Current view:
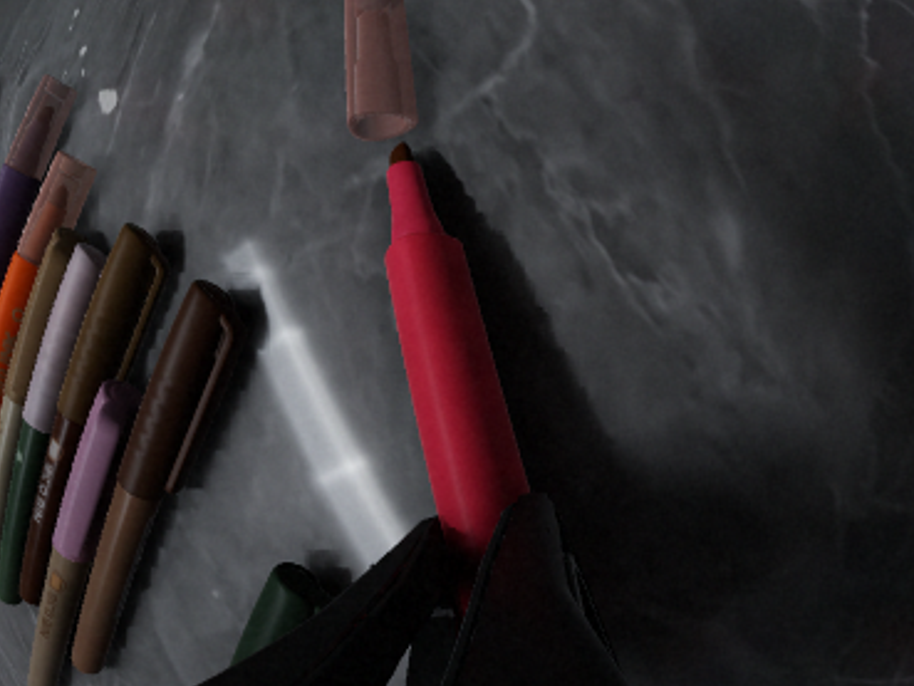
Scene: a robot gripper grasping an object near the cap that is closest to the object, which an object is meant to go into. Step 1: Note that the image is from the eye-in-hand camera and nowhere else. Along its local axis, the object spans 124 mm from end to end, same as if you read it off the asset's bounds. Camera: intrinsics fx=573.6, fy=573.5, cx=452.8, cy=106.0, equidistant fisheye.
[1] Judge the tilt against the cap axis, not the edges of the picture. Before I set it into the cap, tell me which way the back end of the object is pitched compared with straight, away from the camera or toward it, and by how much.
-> Toward the camera by 13.8°
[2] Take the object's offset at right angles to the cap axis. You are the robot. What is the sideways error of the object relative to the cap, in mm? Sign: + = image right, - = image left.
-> +3.9 mm
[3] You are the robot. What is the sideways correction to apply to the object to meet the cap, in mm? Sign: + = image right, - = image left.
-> -3.9 mm
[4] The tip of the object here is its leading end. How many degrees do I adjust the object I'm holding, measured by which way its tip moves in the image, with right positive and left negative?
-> 4.9°
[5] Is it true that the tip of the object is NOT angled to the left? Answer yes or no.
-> no
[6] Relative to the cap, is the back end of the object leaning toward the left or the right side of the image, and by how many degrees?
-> Toward the right side, 4.9 degrees
